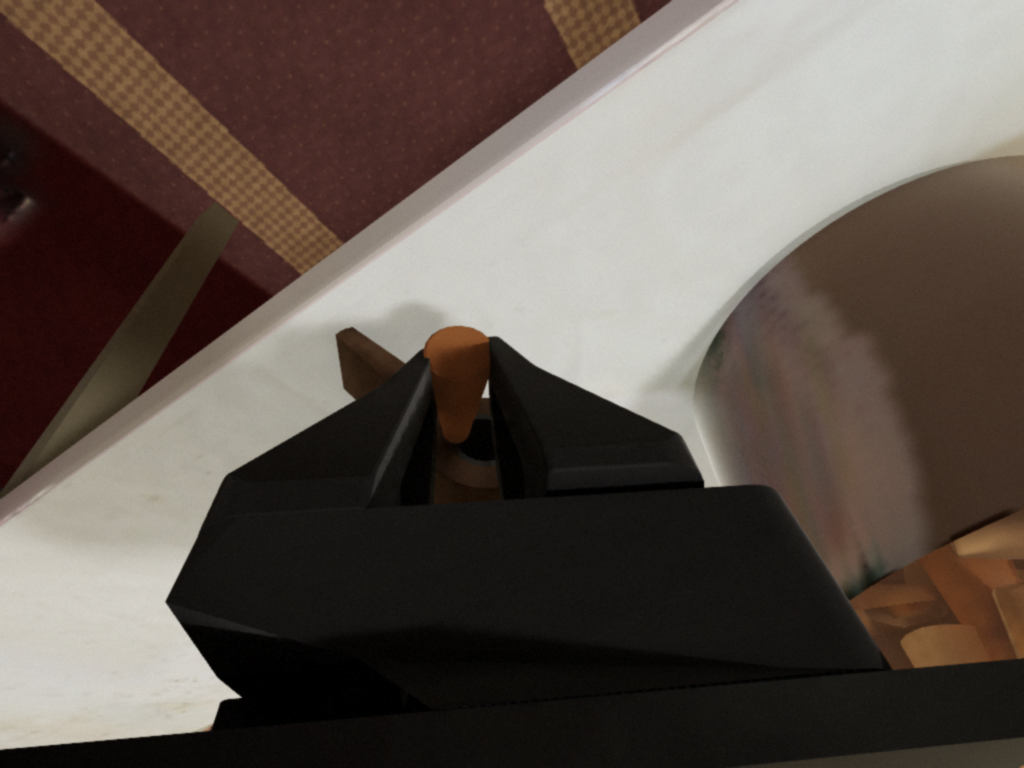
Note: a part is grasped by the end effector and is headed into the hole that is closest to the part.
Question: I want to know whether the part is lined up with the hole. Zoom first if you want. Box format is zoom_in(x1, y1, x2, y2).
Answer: zoom_in(310, 310, 500, 500)
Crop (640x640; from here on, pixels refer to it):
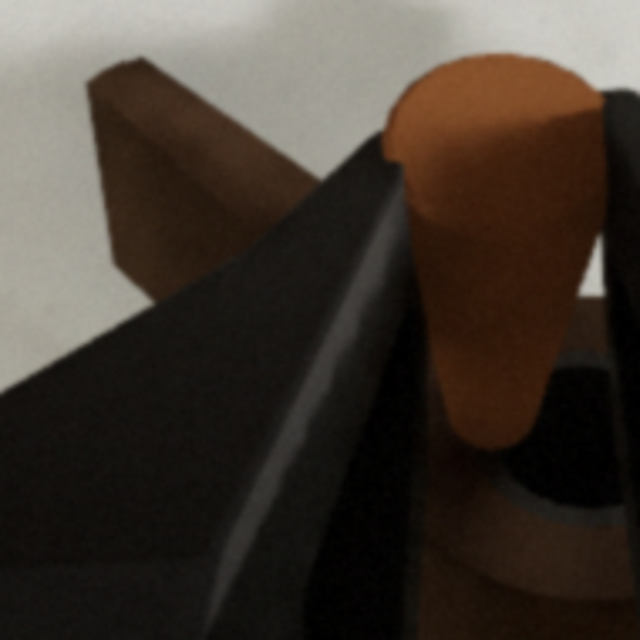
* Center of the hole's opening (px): (587, 434)
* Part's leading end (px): (491, 418)
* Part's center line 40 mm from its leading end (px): (504, 137)
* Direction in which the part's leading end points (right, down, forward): [-0.11, 0.58, 0.81]
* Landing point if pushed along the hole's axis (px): (491, 428)
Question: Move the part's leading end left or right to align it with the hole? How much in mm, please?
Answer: Right, 8.7 mm
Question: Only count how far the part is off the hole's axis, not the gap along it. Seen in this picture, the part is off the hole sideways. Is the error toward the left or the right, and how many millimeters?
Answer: Toward the left, 8.7 mm
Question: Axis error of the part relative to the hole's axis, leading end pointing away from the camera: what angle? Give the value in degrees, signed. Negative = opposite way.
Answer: +11.4
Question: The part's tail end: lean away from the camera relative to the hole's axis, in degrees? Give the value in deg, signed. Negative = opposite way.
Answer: -11.4
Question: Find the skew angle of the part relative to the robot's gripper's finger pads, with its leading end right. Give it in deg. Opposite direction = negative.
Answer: -3.8
